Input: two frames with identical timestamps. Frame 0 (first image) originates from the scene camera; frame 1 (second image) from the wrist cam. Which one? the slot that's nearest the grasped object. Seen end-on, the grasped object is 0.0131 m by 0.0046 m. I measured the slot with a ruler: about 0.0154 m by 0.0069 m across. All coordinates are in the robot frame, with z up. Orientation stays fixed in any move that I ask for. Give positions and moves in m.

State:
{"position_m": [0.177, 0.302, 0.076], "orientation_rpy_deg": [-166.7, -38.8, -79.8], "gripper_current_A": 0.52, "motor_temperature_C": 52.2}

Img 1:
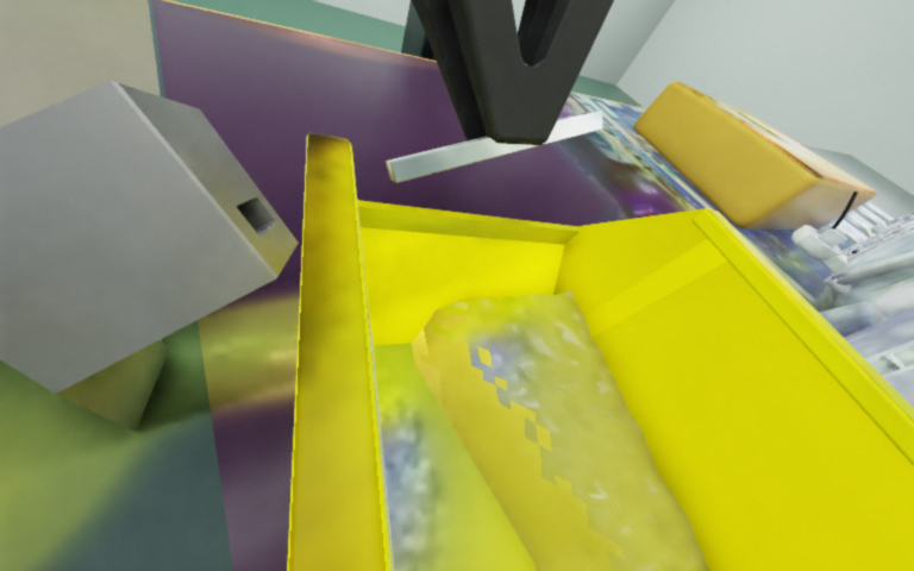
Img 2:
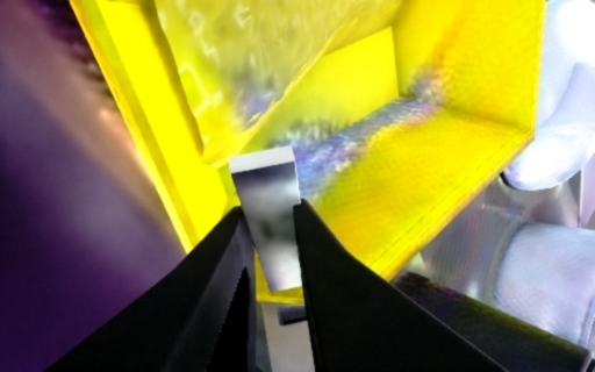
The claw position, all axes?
[0.177, 0.302, 0.076]
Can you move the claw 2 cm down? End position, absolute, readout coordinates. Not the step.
[0.177, 0.302, 0.056]
